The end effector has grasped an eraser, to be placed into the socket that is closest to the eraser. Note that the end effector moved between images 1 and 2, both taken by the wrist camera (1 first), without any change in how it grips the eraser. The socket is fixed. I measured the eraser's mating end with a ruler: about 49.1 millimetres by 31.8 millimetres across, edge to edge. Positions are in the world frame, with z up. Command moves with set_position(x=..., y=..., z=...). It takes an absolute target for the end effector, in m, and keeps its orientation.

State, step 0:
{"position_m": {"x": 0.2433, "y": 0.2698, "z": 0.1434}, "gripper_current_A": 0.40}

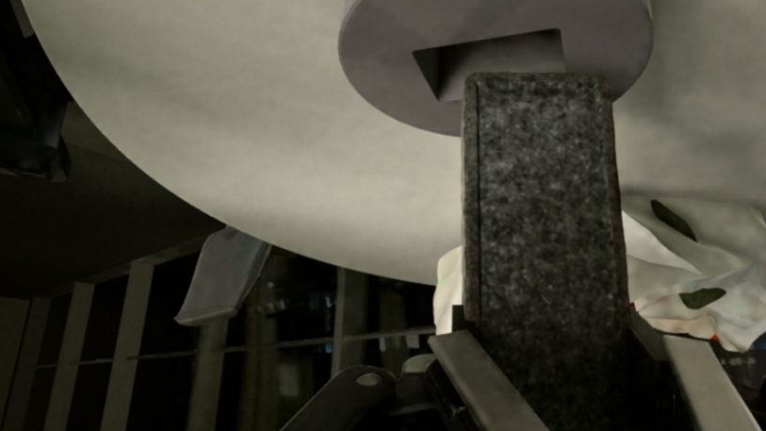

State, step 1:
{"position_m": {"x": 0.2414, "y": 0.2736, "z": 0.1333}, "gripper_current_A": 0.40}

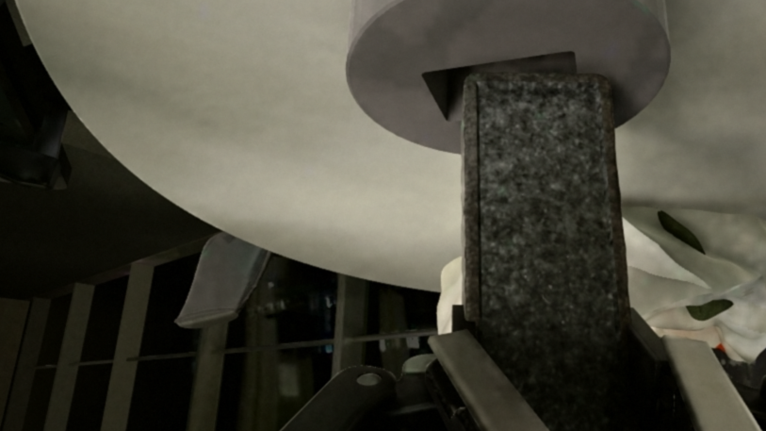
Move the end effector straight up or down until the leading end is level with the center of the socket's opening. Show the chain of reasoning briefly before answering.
Now at {"x": 0.2414, "y": 0.2736, "z": 0.1333}
Move by {"x": 0.0000, "y": 0.0000, "z": -0.0022}
x: 0.2414 + 0.0000 = 0.2414
y: 0.2736 + 0.0000 = 0.2736
z: 0.1333 - 0.0022 = 0.1311
=> set_position(x=0.2414, y=0.2736, z=0.1311)

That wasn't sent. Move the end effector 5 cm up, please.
set_position(x=0.2414, y=0.2736, z=0.1833)

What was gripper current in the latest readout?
0.40 A
